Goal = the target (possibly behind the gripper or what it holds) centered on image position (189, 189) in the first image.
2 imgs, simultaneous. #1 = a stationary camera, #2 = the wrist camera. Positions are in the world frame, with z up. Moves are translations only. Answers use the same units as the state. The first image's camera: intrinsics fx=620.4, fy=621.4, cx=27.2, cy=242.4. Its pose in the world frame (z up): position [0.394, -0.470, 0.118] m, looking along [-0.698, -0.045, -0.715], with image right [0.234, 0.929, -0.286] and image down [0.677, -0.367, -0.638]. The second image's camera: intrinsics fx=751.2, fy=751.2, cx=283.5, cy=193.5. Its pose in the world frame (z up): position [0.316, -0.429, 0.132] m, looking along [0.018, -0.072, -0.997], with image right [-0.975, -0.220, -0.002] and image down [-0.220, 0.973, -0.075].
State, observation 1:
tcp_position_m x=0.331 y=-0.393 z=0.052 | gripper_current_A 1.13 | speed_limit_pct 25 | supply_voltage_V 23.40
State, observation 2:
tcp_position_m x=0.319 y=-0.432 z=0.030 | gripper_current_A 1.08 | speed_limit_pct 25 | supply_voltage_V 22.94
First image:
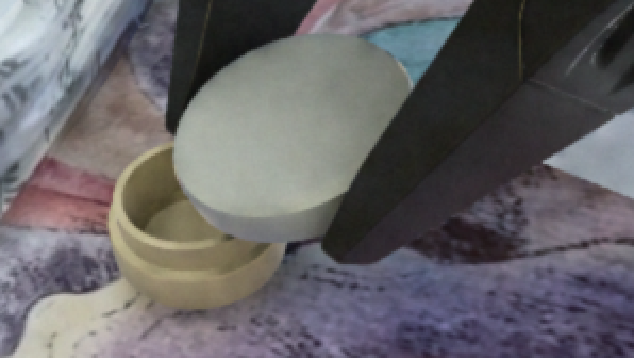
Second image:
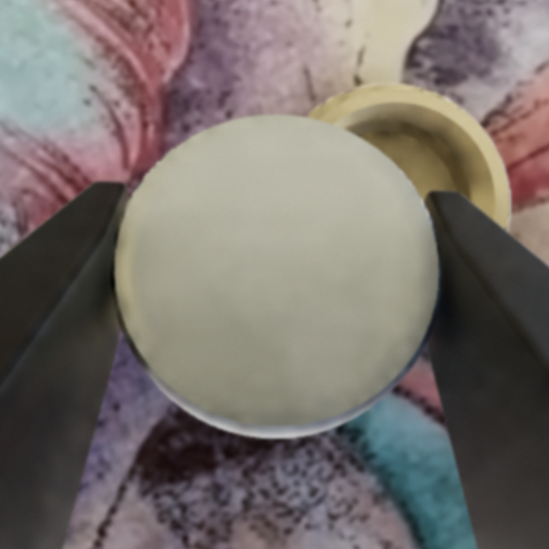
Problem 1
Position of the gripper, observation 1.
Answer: x=0.331 y=-0.393 z=0.052
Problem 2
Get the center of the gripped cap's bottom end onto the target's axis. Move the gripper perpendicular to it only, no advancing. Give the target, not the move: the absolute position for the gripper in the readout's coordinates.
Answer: x=0.304 y=-0.447 z=0.030
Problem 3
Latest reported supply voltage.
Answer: 22.94 V
